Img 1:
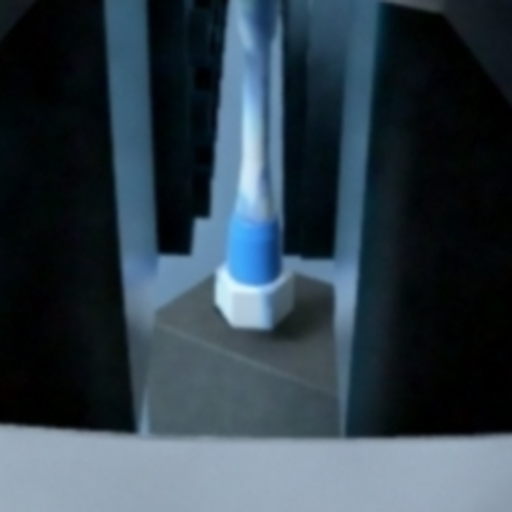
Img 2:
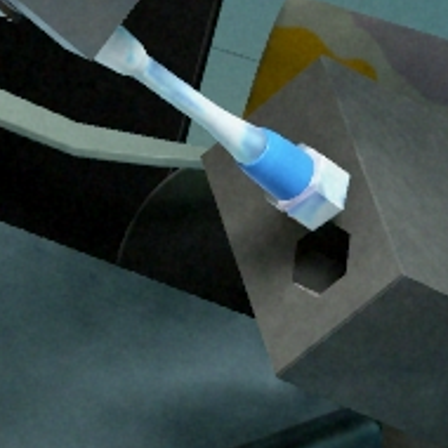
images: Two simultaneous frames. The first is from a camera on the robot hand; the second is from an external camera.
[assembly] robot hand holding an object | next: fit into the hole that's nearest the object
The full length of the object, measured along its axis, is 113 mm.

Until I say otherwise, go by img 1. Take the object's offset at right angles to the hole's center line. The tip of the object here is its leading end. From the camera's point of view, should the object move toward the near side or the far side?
Toward the far side.
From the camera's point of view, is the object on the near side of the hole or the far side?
The near side.
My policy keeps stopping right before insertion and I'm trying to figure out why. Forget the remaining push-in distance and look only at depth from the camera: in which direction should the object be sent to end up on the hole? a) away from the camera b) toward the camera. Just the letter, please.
a
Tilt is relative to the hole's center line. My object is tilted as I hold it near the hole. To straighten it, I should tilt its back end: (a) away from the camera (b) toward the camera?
a
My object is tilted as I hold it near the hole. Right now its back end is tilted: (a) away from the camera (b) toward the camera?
b
